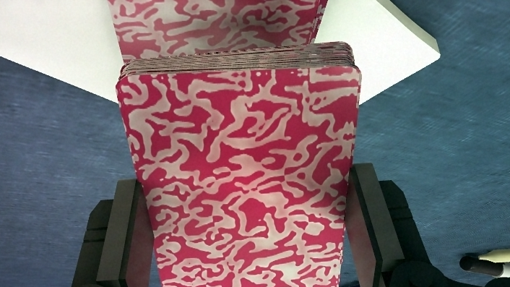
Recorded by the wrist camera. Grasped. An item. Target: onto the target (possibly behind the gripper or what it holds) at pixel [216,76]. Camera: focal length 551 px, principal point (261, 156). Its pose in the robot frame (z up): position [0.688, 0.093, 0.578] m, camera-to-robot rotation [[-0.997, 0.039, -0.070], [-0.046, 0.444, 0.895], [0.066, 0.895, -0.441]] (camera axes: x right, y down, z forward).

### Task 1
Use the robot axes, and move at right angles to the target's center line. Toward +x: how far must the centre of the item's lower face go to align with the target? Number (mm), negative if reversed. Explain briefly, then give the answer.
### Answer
Move to the right ≈ -8.6 mm, along [-1.00, -0.02, 0.00]
Move further from the camera ≈ 0.5 mm, along [-0.02, 1.00, 0.00]
x: -8.6 × -1.0 + 0.5 × -0.02 = 8.6 mm
So: +8.6
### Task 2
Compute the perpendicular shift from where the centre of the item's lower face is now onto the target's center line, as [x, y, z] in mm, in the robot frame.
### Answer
[8.6, 0.7, 0.0]
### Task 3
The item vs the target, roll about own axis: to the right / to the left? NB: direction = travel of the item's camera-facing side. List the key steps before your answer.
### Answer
Across its leading end, its midline runs from (151, 188) to (346, 172)
Matched to the target, that would run from (150, 181) to (345, 180)
So it's rolled about 6° to the left
So: Left
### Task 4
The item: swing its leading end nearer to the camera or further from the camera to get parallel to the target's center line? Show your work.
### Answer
If it were straight, the item would be seen about 66° from end-on
It's seen about 42° from end-on
Its tail end leans 66 - 42 = 24° nearer to the camera, so its leading end points further from the camera
So: Nearer
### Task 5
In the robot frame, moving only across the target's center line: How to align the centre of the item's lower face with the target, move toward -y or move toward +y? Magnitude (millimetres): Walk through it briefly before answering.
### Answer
Move to the right ≈ -8.6 mm, along [-1.00, -0.02, 0.00]
Move further from the camera ≈ 0.5 mm, along [-0.02, 1.00, 0.00]
y: -8.6 × -0.02 + 0.5 × 1.0 = 0.7 mm
So: +y, 0.7 mm
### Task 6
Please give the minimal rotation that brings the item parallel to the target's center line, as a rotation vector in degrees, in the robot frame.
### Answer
[-24, -2, 0]
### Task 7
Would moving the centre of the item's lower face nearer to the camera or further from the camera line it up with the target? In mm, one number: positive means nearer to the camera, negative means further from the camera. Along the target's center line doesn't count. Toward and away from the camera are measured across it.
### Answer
-0.5
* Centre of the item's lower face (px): (249, 180)
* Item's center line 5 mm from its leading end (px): (249, 192)
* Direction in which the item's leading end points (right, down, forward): [-0.05, -0.63, 0.77]
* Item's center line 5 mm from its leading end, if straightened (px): (250, 196)
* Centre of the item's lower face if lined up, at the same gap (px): (220, 182)
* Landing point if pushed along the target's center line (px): (242, 74)
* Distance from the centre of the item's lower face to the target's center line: 8.6 mm
